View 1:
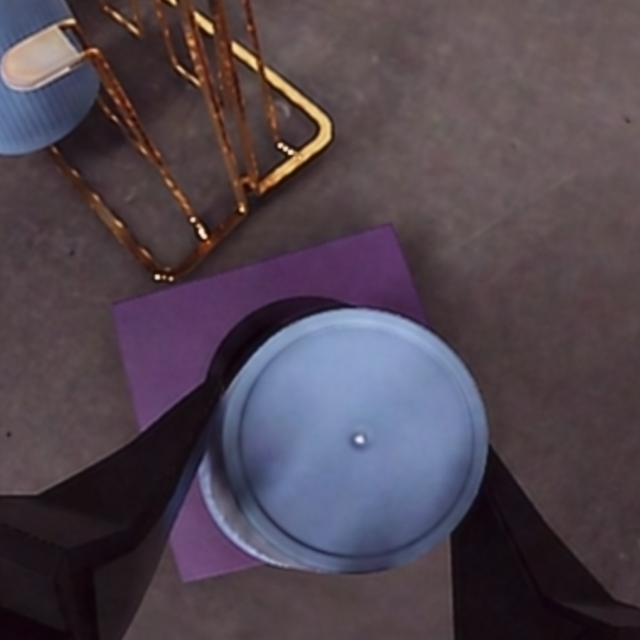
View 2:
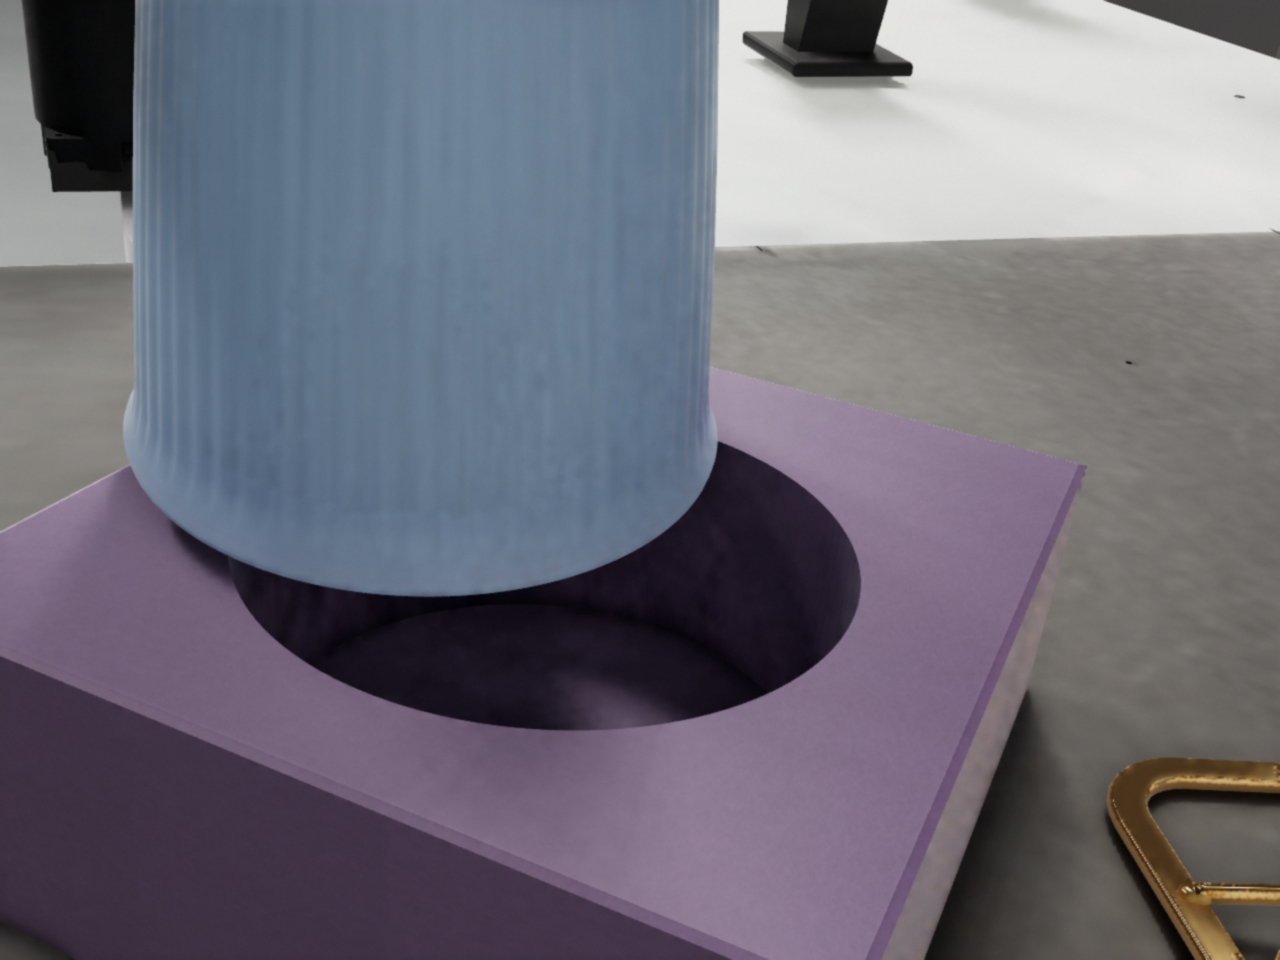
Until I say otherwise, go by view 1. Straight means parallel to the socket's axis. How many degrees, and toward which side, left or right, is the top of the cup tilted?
5 degrees, right
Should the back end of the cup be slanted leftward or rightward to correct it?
It should be slanted leftward.
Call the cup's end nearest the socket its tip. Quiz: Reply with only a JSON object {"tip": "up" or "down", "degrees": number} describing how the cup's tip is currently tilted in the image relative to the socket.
{"tip": "down", "degrees": 5}
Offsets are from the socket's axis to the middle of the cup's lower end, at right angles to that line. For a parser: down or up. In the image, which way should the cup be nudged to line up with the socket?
up
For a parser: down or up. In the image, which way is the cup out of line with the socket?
down
